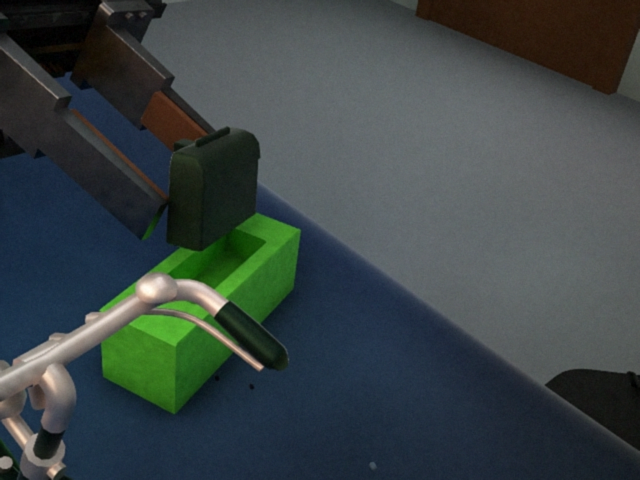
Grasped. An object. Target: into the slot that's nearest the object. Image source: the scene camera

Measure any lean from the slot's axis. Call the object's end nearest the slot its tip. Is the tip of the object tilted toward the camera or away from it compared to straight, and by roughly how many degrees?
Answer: Toward the camera, 10°
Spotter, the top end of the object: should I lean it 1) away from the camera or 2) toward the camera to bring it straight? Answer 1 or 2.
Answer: 2
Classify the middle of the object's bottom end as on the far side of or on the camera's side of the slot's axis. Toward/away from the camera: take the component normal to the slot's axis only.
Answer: far side
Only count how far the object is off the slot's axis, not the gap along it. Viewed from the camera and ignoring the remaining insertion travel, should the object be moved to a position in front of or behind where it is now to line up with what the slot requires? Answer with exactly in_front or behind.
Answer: in_front
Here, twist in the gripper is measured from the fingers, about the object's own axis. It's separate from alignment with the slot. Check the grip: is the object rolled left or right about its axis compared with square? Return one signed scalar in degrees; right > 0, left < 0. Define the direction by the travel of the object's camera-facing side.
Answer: 7
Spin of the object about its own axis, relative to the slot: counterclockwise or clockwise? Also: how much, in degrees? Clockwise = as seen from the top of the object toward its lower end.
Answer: counterclockwise, 5 degrees
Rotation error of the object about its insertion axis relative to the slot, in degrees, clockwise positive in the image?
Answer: -5
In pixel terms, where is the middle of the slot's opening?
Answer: (213, 262)
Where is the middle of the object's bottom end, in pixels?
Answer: (213, 228)
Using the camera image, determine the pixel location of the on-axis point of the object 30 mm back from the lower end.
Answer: (219, 146)
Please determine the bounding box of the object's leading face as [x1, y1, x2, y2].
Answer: [164, 206, 256, 254]
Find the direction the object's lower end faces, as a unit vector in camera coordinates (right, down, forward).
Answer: [-0.12, 0.91, 0.40]
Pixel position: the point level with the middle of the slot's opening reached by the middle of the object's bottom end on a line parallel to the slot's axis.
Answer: (212, 255)
